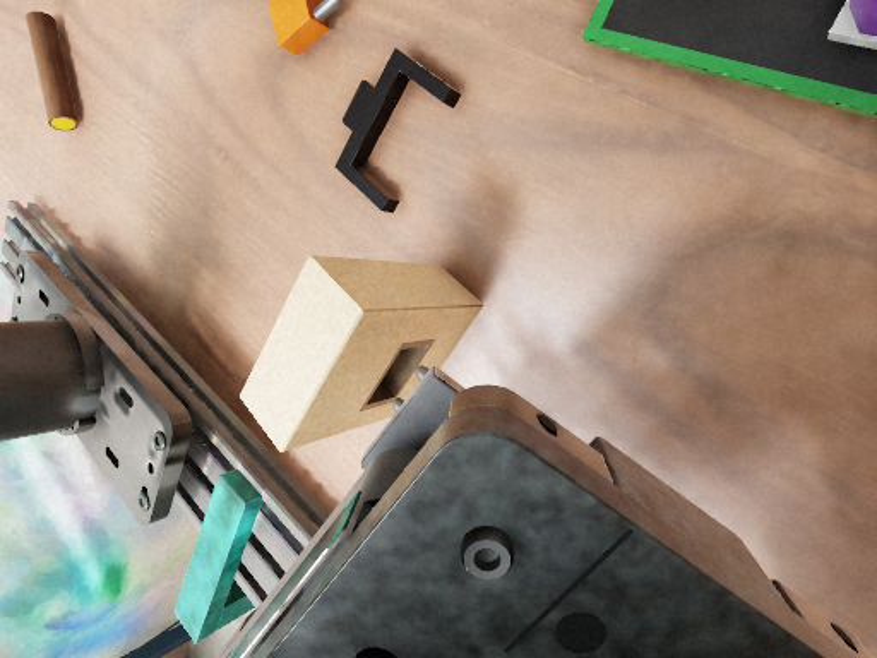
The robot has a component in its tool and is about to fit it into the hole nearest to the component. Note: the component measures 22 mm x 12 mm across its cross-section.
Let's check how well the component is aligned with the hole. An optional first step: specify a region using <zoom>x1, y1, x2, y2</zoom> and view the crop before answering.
<zoom>340, 280, 520, 460</zoom>
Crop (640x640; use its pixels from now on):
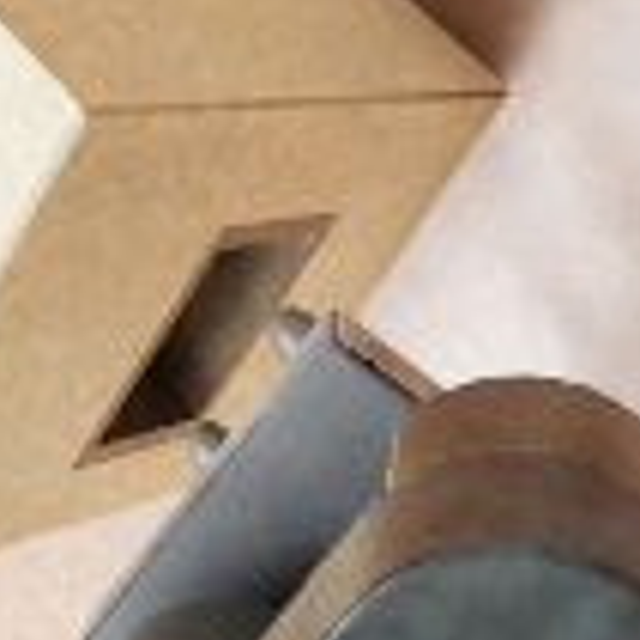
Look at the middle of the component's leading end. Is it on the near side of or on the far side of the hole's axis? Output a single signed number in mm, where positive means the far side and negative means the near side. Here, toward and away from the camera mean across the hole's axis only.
-9.3
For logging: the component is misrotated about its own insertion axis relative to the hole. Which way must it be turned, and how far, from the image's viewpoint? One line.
counterclockwise 6 degrees
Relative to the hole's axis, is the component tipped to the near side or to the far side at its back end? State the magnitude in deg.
2° to the near side
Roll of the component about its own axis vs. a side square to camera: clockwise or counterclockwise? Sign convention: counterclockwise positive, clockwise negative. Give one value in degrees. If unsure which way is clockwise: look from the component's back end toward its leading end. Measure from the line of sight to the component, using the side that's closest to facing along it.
+26
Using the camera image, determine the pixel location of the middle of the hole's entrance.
(207, 340)
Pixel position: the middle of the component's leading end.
(238, 375)
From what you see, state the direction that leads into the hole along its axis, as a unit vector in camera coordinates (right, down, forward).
[-0.66, -0.64, 0.40]
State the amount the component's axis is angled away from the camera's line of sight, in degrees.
67
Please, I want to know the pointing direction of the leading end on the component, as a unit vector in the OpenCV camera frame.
[-0.65, -0.63, 0.43]
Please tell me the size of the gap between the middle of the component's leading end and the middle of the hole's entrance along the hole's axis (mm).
8.8
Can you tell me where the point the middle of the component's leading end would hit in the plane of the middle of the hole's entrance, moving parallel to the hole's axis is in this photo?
(181, 313)
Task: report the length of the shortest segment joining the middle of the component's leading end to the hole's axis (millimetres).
9.3
